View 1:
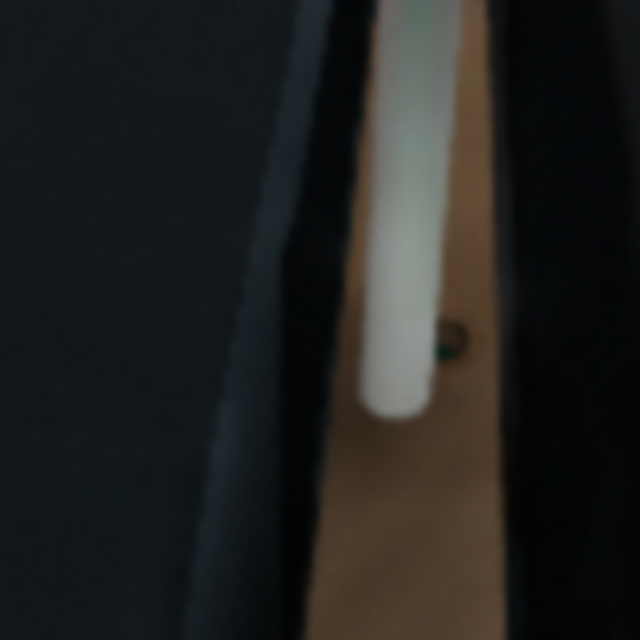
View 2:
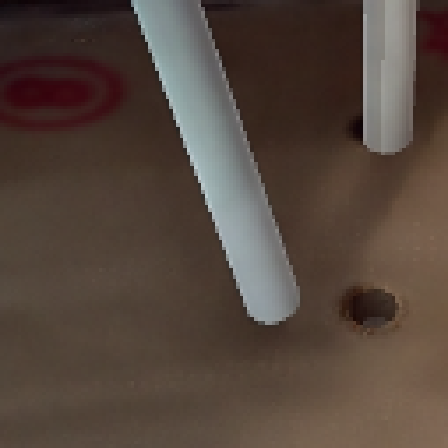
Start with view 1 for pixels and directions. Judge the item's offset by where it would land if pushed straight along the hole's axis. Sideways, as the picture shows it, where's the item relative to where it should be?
Too far left

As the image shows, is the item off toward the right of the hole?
No

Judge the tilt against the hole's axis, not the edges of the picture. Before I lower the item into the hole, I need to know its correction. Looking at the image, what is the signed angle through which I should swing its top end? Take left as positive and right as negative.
-5.5°

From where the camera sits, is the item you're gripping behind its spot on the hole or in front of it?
In front

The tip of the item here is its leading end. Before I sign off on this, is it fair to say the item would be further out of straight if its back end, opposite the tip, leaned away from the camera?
No

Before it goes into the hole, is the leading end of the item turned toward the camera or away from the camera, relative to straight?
away
